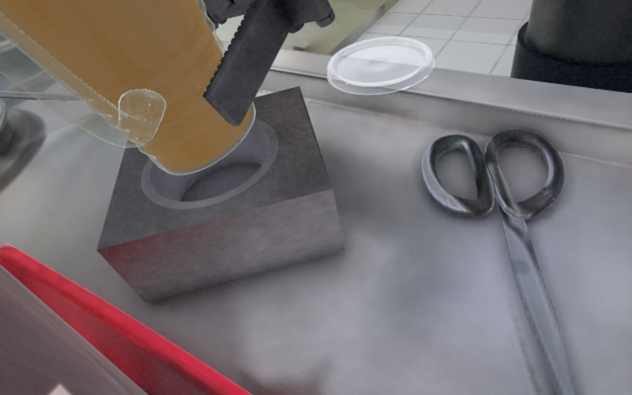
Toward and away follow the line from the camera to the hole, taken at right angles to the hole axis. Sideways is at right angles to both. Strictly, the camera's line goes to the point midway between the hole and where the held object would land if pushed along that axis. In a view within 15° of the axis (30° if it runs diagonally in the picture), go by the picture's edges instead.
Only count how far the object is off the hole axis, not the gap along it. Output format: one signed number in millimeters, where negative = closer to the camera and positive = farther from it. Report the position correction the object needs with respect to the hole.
-8
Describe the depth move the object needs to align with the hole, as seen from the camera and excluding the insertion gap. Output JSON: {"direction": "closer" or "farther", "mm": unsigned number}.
{"direction": "closer", "mm": 8}
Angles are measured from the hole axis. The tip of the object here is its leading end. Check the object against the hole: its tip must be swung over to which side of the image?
Left
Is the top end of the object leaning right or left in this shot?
Left.
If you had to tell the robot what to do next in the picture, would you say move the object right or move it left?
I'd say move it left.
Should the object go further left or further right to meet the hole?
left
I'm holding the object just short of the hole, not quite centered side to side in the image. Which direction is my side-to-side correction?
Leftward.
